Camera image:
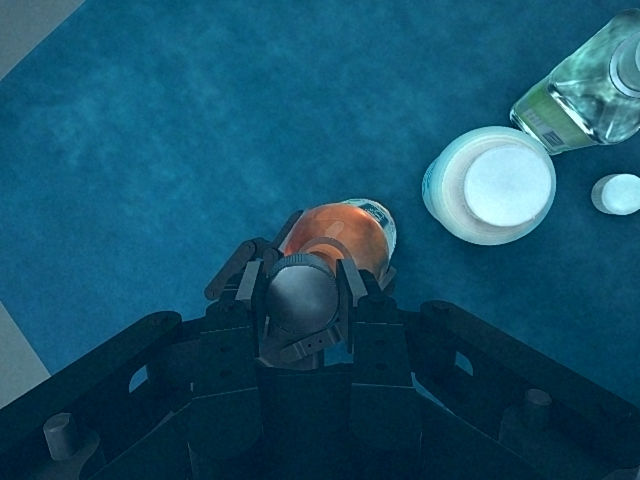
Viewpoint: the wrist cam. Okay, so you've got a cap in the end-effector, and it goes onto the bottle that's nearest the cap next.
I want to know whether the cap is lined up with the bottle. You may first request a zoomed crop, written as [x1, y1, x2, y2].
[240, 230, 370, 360]
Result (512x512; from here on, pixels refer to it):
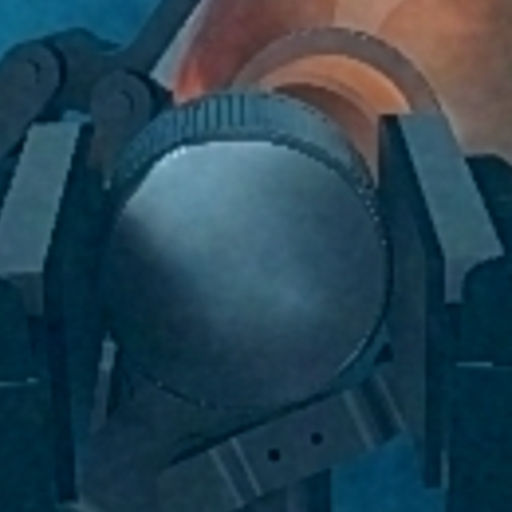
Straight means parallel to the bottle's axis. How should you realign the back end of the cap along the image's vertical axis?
Tilt it up
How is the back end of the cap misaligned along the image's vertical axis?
Tilted down
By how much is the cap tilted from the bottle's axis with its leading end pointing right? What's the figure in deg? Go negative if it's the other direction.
-16
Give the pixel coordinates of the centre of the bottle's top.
[301, 169]
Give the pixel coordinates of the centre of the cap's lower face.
[242, 223]
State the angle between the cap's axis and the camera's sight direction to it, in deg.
17
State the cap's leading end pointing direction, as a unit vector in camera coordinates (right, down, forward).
[-0.06, -0.19, 0.98]
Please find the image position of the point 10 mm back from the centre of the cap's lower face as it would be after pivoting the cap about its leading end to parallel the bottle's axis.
[217, 246]
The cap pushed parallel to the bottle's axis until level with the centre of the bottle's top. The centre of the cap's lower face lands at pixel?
[302, 169]
